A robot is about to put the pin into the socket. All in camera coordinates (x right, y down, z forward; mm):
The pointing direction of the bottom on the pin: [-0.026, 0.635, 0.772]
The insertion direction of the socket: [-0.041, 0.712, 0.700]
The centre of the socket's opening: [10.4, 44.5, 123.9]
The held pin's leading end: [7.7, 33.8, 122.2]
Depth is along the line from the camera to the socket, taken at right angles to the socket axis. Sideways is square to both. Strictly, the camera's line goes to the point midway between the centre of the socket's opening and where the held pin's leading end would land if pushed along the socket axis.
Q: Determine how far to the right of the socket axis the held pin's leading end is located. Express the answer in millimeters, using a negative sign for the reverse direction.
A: -4

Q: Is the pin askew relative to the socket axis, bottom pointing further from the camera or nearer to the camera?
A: Further

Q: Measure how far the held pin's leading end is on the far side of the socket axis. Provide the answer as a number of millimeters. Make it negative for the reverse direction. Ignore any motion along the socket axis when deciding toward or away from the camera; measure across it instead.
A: +6
